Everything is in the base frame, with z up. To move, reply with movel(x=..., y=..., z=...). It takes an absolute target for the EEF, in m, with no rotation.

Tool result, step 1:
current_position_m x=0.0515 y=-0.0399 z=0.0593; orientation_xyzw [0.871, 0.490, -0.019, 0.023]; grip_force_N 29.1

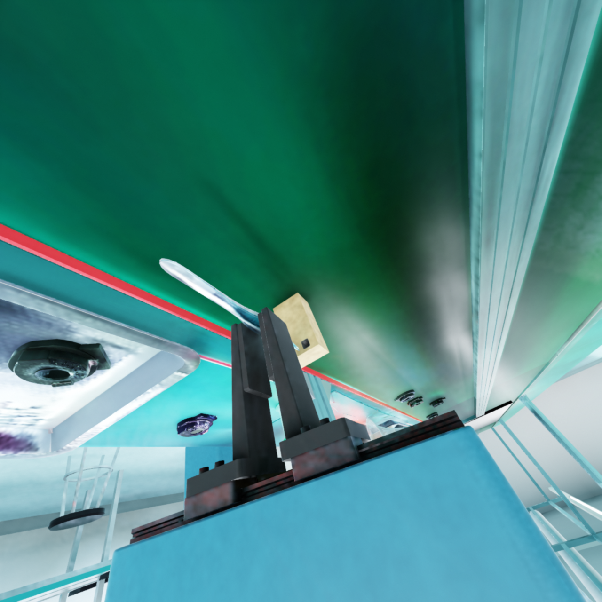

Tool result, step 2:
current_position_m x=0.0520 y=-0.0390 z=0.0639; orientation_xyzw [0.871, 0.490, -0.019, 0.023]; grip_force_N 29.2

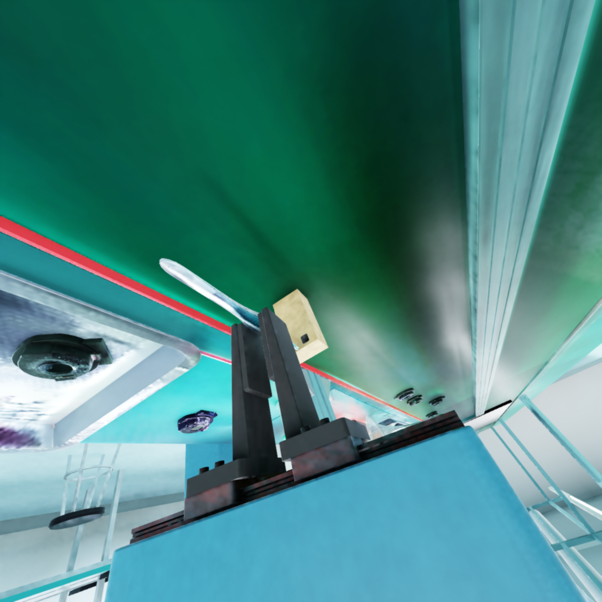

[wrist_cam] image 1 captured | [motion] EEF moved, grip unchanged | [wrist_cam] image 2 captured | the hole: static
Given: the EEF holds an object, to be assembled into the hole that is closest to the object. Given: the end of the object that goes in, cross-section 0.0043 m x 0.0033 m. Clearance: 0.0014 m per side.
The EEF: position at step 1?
x=0.0515 y=-0.0399 z=0.0593

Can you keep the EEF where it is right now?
movel(x=0.0520, y=-0.0390, z=0.0639)
